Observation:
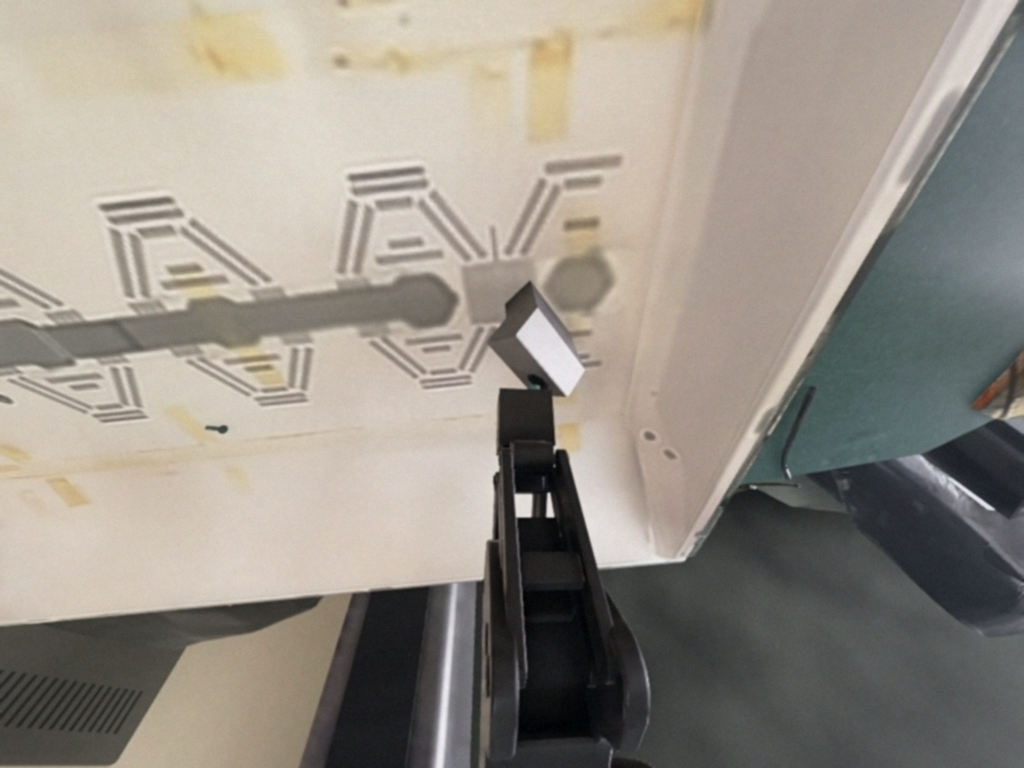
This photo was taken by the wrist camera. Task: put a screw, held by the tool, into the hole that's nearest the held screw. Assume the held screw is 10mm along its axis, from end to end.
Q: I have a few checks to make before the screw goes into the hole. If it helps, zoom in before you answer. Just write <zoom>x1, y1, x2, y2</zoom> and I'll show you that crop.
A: <zoom>480, 330, 580, 430</zoom>
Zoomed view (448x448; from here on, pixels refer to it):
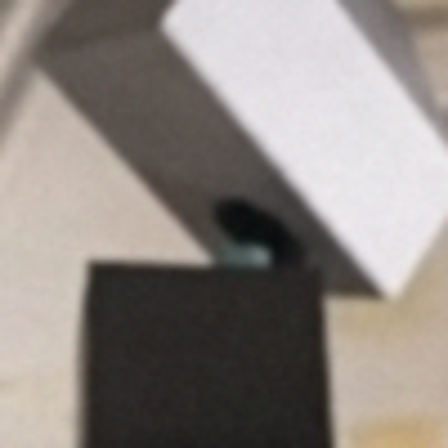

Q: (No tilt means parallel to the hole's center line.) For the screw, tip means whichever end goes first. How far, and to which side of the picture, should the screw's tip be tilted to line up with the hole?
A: 28° to the right

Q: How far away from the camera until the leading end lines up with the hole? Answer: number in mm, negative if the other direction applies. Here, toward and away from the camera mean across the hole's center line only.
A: +0.3
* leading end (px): (242, 250)
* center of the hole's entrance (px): (258, 234)
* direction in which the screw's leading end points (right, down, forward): [0.09, -0.93, 0.37]
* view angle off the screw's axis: 69°
